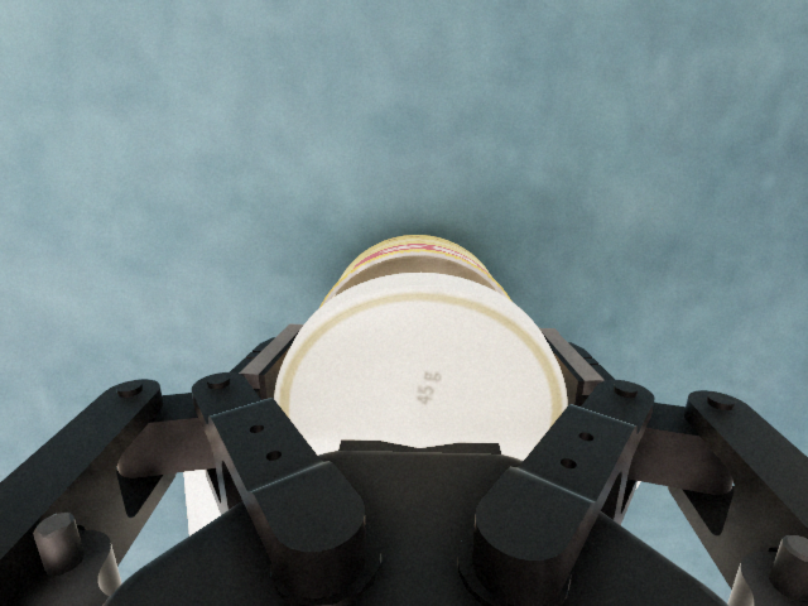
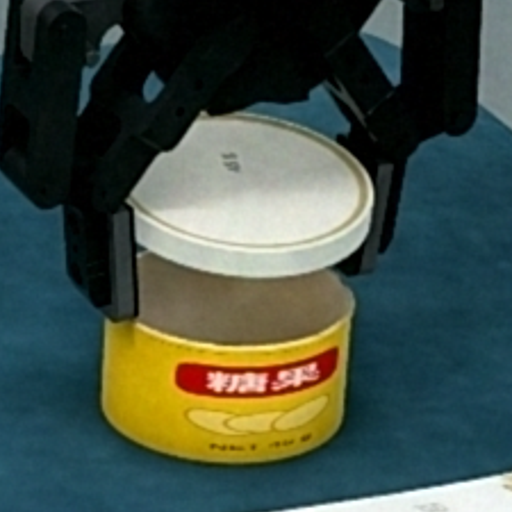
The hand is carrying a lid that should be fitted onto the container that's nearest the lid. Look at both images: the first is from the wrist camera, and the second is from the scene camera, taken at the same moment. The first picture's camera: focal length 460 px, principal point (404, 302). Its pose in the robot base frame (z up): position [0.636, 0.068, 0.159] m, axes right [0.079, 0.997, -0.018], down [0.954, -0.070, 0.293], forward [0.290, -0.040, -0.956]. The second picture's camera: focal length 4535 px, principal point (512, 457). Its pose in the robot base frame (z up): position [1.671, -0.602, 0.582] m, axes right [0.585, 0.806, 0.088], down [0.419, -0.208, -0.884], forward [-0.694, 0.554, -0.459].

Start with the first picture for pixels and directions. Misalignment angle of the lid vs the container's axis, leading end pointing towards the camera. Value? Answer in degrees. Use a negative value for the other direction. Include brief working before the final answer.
Leading end at (419, 400)
10 mm back along its center line: (419, 424)
If it were straight, that would be at (419, 420)
The difference has a component of 4.3 px farther from the camera
At about 3.45 px/mm, that's 4.3 / 3.45 = 1.2 mm
Its rear end leans asin(1.2 / 10) = 7° that way, so its leading end points closer to the camera
Final answer: +7
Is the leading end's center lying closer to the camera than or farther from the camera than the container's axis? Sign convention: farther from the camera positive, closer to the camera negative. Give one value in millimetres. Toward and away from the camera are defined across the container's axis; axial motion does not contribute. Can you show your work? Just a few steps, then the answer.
The first picture: leading end at (419, 400), container at (416, 356)
The second picture: leading end at (238, 205), container at (229, 293)
Let g be the gap along the axis, d the offset away from the first picture's camera, and s the offset to the right in the first picture
s ≈ 0.4 mm
In the first picture it looks 12.0 mm out along the axis: 0.4 g + 0.92 d = 12.0
In the second picture it looks 24.9 mm out along the axis: 0.9 g - 0.37 d + 0.23 s = 24.9
Solving: g = 27.9 mm, d = 0.9 mm
Final answer: +0.9
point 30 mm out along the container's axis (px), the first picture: (417, 401)
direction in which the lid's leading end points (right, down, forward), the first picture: [0.03, -0.41, 0.91]
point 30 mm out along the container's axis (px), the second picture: (235, 198)
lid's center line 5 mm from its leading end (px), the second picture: (240, 190)
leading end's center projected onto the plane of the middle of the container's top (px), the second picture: (232, 294)
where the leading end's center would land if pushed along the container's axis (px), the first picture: (418, 359)
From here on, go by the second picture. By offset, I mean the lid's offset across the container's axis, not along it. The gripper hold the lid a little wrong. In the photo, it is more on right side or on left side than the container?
Right side
